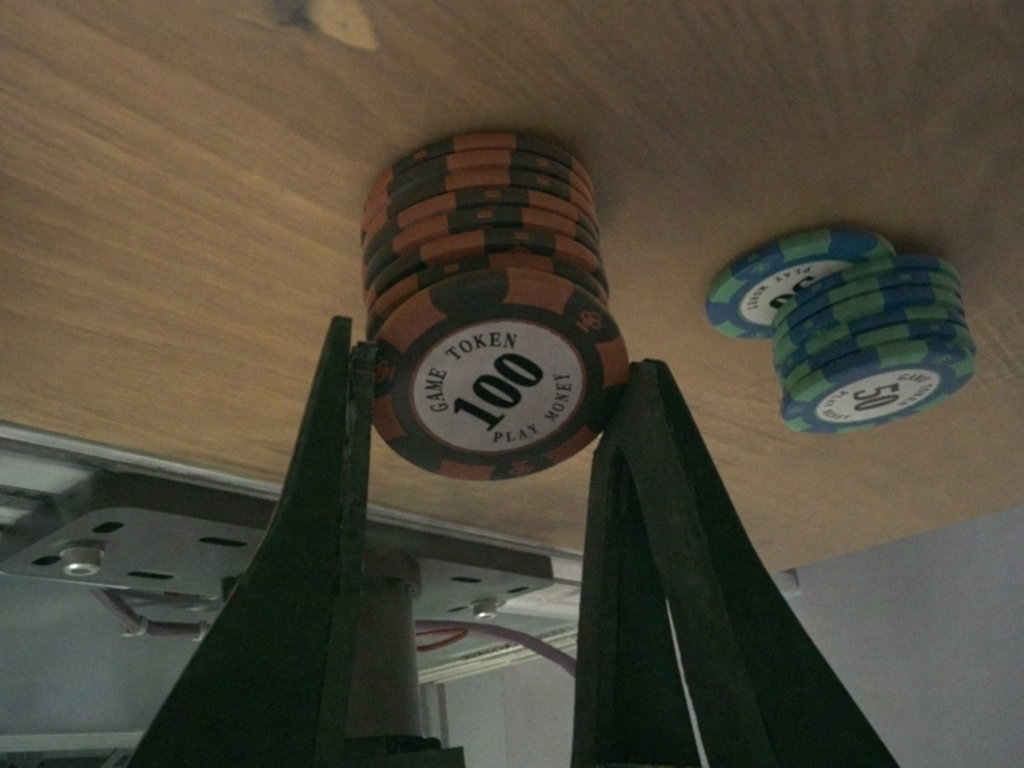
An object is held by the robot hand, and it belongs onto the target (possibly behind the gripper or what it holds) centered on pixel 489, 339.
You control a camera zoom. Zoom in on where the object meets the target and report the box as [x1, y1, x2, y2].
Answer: [250, 50, 690, 490]
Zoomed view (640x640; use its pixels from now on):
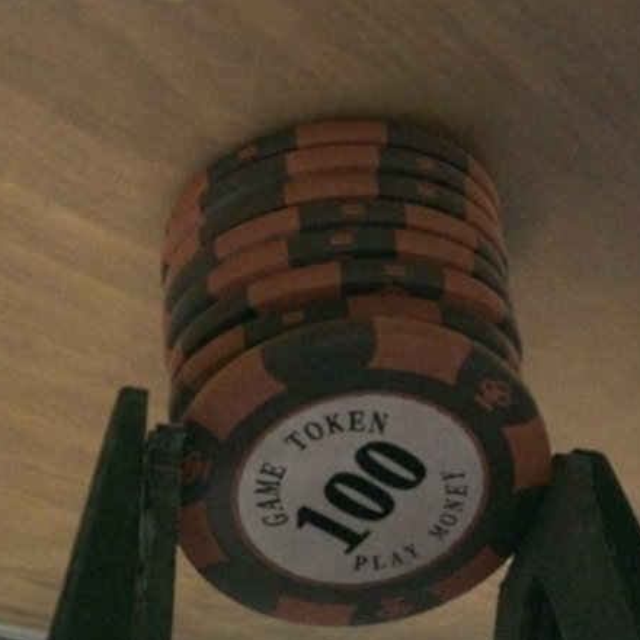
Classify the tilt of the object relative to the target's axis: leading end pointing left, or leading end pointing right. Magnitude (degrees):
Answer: left, 2°
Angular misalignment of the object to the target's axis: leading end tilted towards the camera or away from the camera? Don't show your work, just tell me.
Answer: away
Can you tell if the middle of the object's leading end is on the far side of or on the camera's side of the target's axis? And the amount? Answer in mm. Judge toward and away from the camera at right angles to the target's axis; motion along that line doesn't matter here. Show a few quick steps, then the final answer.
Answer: Leading end at (358, 475), target at (348, 420)
Gap along the axis ≈ 10.0 mm
Pushed straight on, it lands at (347, 392)
Its miss has a component of 28.5 px towards the camera
Scale that way ≈ 4.44 px/mm
Offset = 28.5 / 4.44 = 6.4 mm
Final answer: camera's side, 6.4 mm
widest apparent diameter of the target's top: 358 px
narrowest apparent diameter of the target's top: 172 px
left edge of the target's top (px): (169, 444)
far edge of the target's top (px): (358, 496)
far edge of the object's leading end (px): (377, 606)
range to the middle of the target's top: 14.6 cm
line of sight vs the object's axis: 41°
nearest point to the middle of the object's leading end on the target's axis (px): (358, 501)
